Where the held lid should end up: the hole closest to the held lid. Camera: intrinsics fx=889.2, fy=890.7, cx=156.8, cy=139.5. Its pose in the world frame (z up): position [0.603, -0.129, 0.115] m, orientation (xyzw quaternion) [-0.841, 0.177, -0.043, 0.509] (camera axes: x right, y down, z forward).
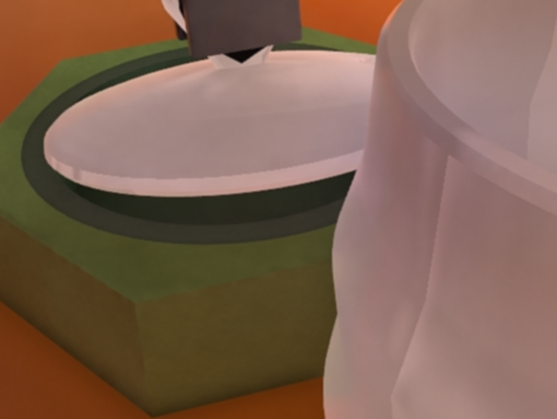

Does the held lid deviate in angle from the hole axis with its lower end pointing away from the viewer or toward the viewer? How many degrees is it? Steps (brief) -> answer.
If it were straight, the held lid would be seen about 62° from end-on
It's seen about 73° from end-on
Its back end leans 73 - 62 = 11° away from the viewer, so its lower end points toward the viewer
=> Toward, 11°

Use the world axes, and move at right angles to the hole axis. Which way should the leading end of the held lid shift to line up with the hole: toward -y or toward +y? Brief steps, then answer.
Move to the right ≈ -3.2 mm, along [0.93, -0.38, 0.00]
Move away from the viewer ≈ 17.6 mm, along [0.38, 0.93, 0.00]
y: -3.2 × -0.38 + 17.6 × 0.93 = 17.6 mm
=> +y

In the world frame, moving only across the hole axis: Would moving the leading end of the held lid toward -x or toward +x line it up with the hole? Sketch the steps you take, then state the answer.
Move to the right ≈ -3.2 mm, along [0.93, -0.38, 0.00]
Move away from the viewer ≈ 17.6 mm, along [0.38, 0.93, 0.00]
x: -3.2 × 0.93 + 17.6 × 0.38 = 3.7 mm
=> +x

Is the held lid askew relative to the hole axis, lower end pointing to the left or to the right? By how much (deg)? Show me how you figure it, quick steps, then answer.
Lower end at [241, 122]
10 mm back along its center line: [234, 71]
If it were straight, that would be at [237, 75]
The difference has a component of 2.7 px to the left
At about 5.39 px/mm, that's 2.7 / 5.39 = 0.5 mm
Its back end leans asin(0.5 / 10) = 3° that way, so its lower end points to the right
=> Right, 3°

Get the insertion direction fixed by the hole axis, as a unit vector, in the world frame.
[0.00, 0.00, -1.00]

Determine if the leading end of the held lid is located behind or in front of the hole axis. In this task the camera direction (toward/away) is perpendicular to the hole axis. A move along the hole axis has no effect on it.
In front

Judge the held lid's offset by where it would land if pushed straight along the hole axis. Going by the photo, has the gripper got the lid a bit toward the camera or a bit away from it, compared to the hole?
A bit toward the camera, 17.6 mm.

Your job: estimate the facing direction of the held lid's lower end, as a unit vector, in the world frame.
[-0.03, -0.20, -0.98]
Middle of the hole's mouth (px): [225, 123]
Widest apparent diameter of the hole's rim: 362 px
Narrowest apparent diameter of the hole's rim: 173 px
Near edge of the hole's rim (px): [231, 224]
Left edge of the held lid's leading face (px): [48, 147]
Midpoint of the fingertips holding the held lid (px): [235, 33]
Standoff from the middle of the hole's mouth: 9.2 mm
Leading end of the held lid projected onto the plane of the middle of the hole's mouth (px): [244, 163]
